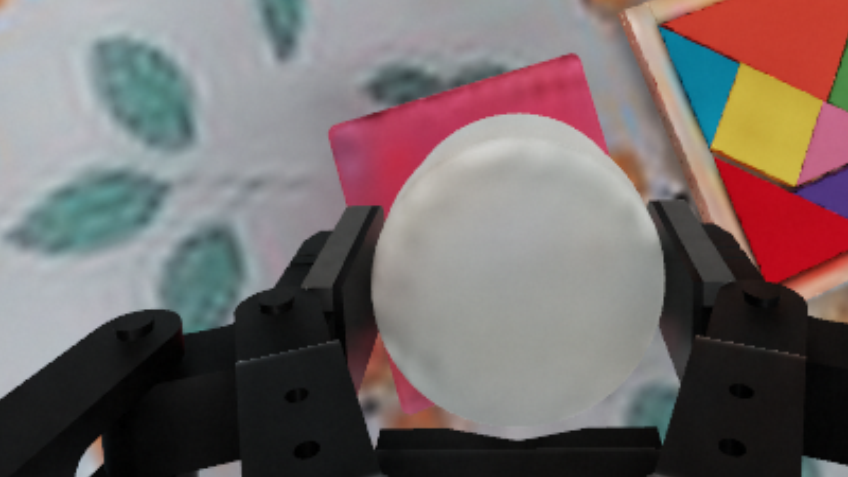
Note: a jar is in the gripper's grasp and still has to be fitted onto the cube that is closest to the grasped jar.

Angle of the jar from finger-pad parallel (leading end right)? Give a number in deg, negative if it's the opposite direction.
0

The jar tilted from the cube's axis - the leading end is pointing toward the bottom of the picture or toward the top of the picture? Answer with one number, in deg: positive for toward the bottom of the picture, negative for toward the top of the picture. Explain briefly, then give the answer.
Leading end at [514, 227]
30 mm back along its center line: [514, 291]
If it were straight, that would be at [544, 233]
The difference has a component of 59.1 px toward the bottom of the picture
At about 5.71 px/mm, that's 59.1 / 5.71 = 10.4 mm
Its tail end leans asin(10.4 / 30) = 20° that way, so its leading end points toward the top of the picture
=> -20

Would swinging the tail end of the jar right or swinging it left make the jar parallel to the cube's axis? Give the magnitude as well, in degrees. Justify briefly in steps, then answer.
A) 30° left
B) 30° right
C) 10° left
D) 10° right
Leading end at [514, 227]
30 mm back along its center line: [514, 291]
If it were straight, that would be at [544, 233]
The difference has a component of 28.2 px left
At about 5.41 px/mm, that's 28.2 / 5.41 = 5.2 mm
Its tail end leans asin(5.2 / 30) = 10° that way, so its leading end points right
=> D

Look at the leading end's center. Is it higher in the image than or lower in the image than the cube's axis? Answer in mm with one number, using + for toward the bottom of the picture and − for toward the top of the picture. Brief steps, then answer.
Leading end at [514, 227], cube at [496, 222]
Gap along the axis ≈ 23.7 mm
Pushed straight on, it lands at [497, 223]
Its miss has a component of 0.9 px toward the bottom of the picture
Scale that way ≈ 4.07 px/mm
Offset = 0.9 / 4.07 = 0.2 mm
=> +0.2
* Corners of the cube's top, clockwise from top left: [323, 122], [578, 50], [667, 321], [403, 418]
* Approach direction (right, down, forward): [-0.14, 0.19, 0.97]
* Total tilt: 23°
